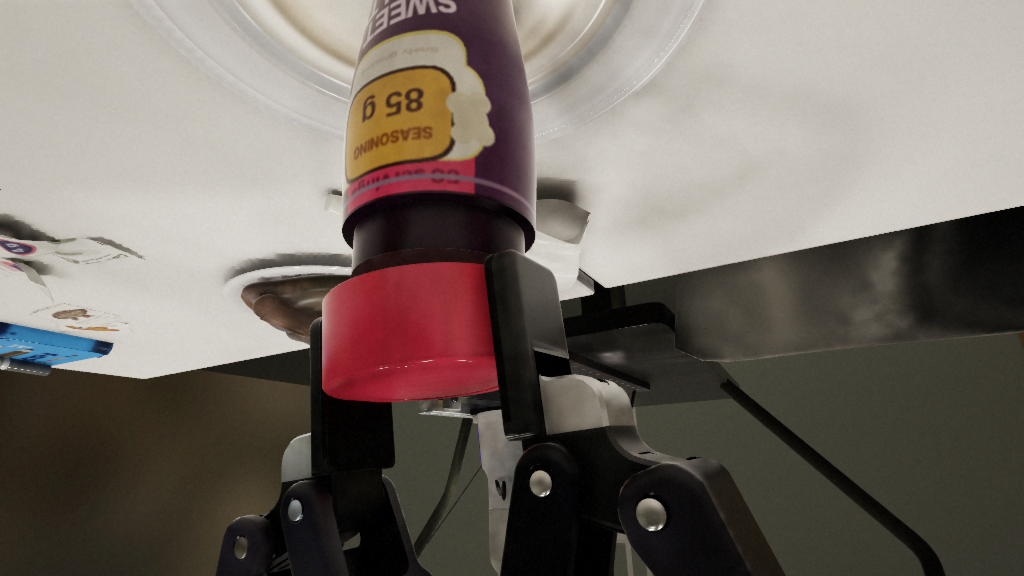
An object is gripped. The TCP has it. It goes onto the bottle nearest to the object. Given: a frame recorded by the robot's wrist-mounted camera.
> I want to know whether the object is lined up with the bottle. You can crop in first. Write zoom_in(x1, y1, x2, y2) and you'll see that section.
zoom_in(280, 110, 590, 420)
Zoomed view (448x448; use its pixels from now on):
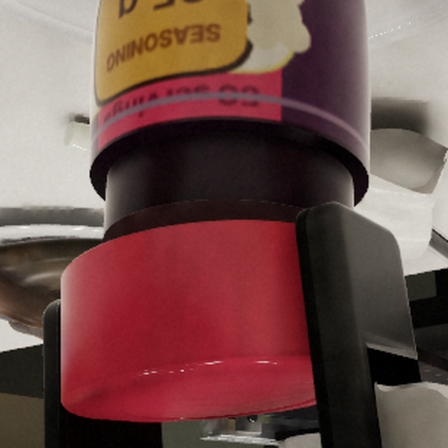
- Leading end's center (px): (218, 276)
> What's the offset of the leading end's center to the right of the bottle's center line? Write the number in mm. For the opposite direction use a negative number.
-2.1
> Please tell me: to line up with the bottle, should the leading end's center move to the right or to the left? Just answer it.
Right
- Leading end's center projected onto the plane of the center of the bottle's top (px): (218, 249)
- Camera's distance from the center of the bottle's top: 13.1 cm
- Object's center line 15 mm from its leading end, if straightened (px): (216, 365)
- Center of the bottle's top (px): (231, 249)
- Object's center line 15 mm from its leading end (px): (224, 364)
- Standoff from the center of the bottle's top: 4.7 mm
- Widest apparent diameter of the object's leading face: 305 px
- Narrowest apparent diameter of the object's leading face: 95 px
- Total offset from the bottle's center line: 2.2 mm
